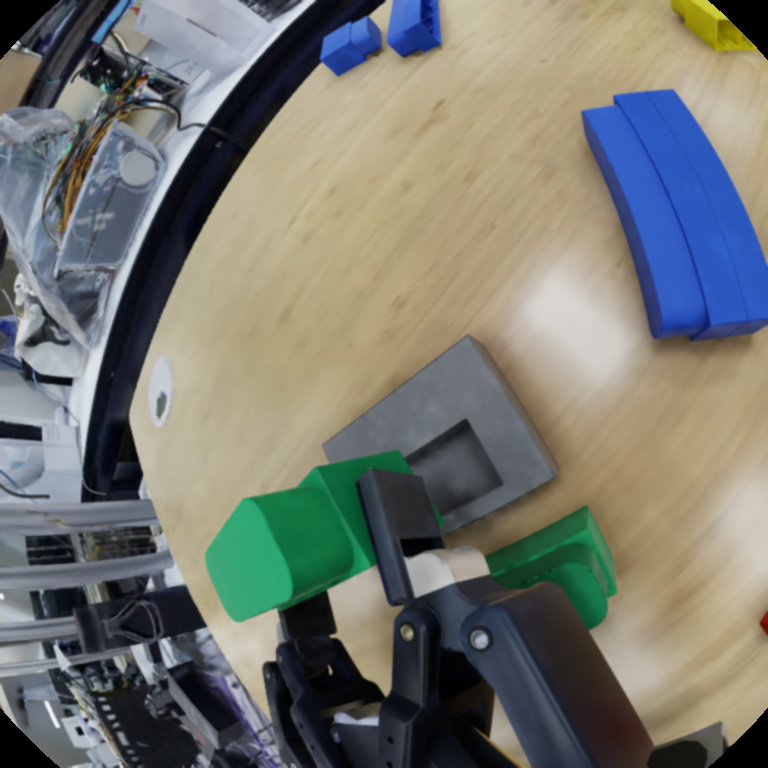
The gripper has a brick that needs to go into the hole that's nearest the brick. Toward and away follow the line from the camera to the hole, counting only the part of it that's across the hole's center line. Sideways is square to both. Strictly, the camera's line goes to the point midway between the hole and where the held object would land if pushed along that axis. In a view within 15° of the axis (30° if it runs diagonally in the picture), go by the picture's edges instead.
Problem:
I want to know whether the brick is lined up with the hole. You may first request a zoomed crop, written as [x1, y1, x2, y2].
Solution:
[130, 250, 560, 680]
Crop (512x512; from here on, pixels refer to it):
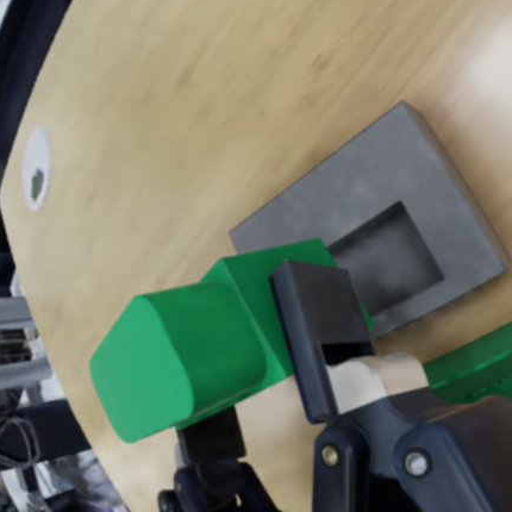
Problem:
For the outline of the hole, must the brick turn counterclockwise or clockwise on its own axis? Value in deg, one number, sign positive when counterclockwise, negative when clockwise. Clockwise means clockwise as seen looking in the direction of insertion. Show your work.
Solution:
Across its leading end, its midline runs from (262, 286) to (308, 365)
Matched to the hole, that would run from (265, 284) to (305, 366)
So it's rolled about 6° counterclockwise
So: -6
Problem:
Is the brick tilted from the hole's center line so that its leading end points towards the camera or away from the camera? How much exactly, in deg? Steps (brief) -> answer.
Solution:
Leading end at (285, 325)
50 mm back along its center line: (155, 374)
If it were straight, that would be at (167, 369)
The difference has a component of 14.7 px away from the camera
At about 2.15 px/mm, that's 14.7 / 2.15 = 6.8 mm
Its rear end leans asin(6.8 / 50) = 8° that way, so its leading end points towards the camera
So: towards, 8 degrees
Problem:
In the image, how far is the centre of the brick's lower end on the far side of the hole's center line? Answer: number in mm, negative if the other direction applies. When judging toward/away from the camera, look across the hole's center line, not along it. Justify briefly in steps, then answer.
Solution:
Leading end at (285, 325), hole at (352, 280)
Gap along the axis ≈ 32.1 mm
Pushed straight in, it lands at (331, 305)
Its miss has a component of 29.2 px away from the camera
Scale that way ≈ 2.23 px/mm
Offset = 29.2 / 2.23 = 13.1 mm
So: 13.1
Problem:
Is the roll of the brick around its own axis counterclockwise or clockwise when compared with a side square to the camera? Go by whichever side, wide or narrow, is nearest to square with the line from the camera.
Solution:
counterclockwise
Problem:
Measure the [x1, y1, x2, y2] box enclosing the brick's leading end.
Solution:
[220, 235, 376, 392]
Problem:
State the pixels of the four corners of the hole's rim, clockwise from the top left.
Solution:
(275, 278), (400, 199), (445, 279), (309, 347)
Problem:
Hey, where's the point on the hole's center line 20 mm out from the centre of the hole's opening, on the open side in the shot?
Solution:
(327, 290)
